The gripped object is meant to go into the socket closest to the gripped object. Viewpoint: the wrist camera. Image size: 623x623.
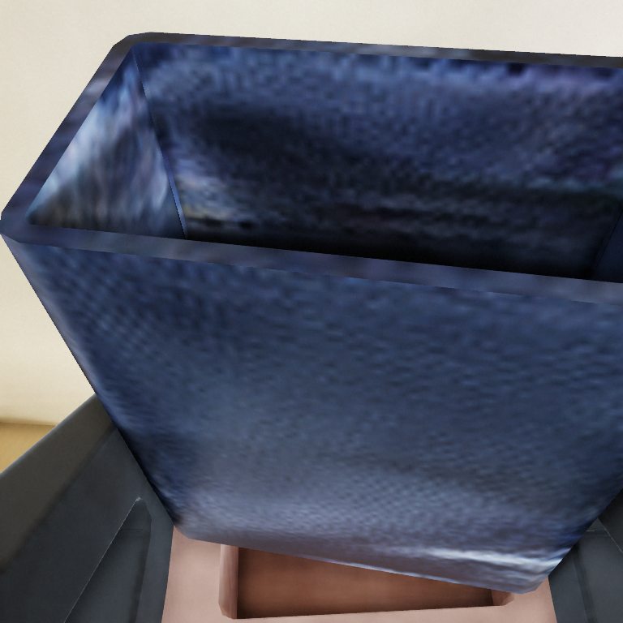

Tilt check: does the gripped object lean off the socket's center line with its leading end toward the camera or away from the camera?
Toward
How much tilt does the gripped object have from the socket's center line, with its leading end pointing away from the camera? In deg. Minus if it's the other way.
-3
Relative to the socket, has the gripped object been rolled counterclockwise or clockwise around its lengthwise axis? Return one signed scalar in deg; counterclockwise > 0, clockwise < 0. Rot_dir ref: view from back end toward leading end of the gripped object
-12
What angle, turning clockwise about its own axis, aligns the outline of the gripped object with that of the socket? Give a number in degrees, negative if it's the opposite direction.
-12
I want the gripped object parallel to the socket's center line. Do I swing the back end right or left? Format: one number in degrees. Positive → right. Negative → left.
-1
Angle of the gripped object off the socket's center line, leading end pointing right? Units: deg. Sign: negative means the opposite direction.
-1
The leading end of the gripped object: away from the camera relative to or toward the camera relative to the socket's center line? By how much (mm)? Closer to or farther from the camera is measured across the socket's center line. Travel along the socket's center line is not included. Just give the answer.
Away, 0.4 mm
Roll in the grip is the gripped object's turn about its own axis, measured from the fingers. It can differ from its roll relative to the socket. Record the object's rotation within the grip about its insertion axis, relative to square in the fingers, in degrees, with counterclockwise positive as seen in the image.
-9°
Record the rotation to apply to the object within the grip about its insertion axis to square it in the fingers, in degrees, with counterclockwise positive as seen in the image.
+9°
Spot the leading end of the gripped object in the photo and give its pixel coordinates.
[361, 474]
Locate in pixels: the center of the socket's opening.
[361, 528]
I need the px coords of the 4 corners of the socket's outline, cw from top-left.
[224, 462], [487, 447], [519, 604], [217, 620]
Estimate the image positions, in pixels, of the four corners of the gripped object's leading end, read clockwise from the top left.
[221, 376], [532, 417], [539, 600], [172, 538]
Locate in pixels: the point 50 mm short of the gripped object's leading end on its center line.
[376, 154]
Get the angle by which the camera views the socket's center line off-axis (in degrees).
16°
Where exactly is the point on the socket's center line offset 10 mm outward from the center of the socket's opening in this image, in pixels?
[361, 508]
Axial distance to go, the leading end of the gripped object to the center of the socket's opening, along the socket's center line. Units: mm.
22.1 mm
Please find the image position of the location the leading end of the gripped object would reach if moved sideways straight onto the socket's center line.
[362, 477]
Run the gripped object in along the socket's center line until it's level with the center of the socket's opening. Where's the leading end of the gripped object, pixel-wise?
[360, 525]
